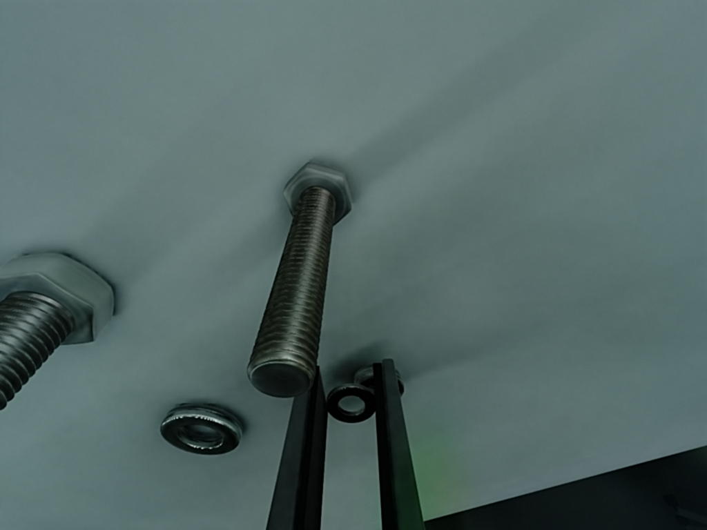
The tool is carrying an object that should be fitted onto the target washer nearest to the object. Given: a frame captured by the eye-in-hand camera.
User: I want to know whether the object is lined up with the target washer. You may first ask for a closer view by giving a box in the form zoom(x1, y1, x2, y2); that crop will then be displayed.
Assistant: zoom(250, 270, 450, 470)
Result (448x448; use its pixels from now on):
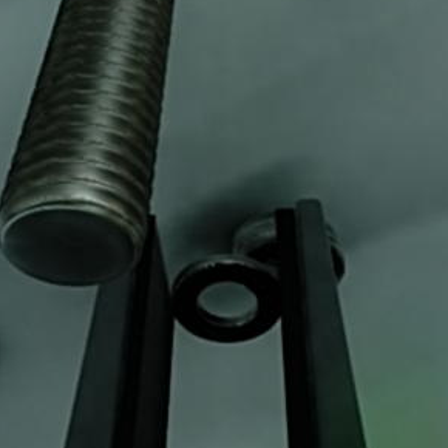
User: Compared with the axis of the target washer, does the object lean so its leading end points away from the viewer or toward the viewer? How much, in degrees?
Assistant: 10.4° away
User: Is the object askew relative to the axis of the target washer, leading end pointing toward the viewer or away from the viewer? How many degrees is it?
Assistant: 10.4° away
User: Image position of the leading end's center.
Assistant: [227, 295]
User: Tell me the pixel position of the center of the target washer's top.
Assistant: [290, 272]
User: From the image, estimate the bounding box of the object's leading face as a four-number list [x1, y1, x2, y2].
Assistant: [171, 253, 283, 334]
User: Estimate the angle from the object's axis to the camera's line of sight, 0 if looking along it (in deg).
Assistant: 47.6
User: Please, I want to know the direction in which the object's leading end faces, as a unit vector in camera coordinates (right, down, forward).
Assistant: [0.01, -0.44, 0.90]
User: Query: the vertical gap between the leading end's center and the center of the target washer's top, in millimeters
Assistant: 4.5
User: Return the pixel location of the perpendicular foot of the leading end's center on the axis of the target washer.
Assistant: [291, 295]
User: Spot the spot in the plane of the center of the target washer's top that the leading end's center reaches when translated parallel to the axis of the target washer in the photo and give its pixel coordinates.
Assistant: [227, 272]
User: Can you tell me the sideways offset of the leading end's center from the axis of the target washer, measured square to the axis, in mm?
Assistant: 11.2
